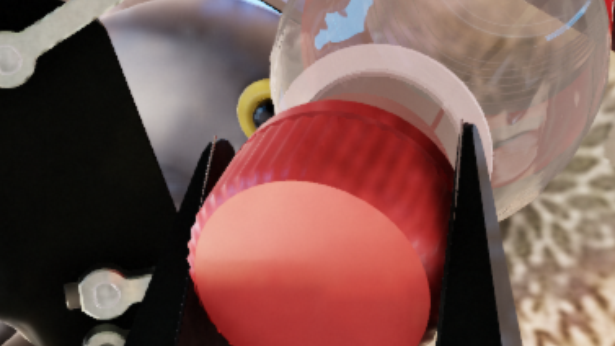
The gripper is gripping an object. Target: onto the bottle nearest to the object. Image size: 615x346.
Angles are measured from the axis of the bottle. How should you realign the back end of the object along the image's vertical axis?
Tilt it up
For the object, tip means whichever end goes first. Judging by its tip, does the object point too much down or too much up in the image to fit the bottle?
up
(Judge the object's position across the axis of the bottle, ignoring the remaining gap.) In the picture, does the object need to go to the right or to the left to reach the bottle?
It needs to go to the left.
